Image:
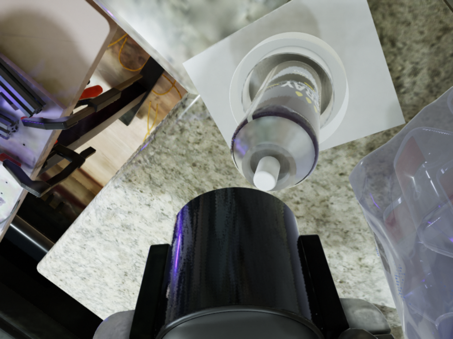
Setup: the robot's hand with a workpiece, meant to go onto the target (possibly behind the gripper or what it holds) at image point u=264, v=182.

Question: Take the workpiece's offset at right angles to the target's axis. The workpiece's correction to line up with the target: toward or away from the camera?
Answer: Toward
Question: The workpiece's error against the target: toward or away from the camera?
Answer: Away
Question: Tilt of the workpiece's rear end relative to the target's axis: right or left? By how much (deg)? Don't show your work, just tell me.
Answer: right, 15.7 deg
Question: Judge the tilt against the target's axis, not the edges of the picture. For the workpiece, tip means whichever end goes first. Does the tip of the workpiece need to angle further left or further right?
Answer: Further right
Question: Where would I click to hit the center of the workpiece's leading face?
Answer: (234, 235)
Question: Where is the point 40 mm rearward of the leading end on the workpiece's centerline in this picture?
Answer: (238, 330)
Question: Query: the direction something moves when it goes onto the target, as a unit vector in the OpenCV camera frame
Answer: [0.26, -0.50, 0.83]
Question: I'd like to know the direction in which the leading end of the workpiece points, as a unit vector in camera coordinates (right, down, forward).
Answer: [0.00, -0.59, 0.81]
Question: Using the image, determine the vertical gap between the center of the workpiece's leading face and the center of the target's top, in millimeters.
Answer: 39.0 mm
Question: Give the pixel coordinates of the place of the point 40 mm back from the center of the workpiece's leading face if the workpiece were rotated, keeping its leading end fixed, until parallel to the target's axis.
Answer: (204, 321)
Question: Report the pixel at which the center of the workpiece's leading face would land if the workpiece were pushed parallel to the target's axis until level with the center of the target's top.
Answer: (252, 184)
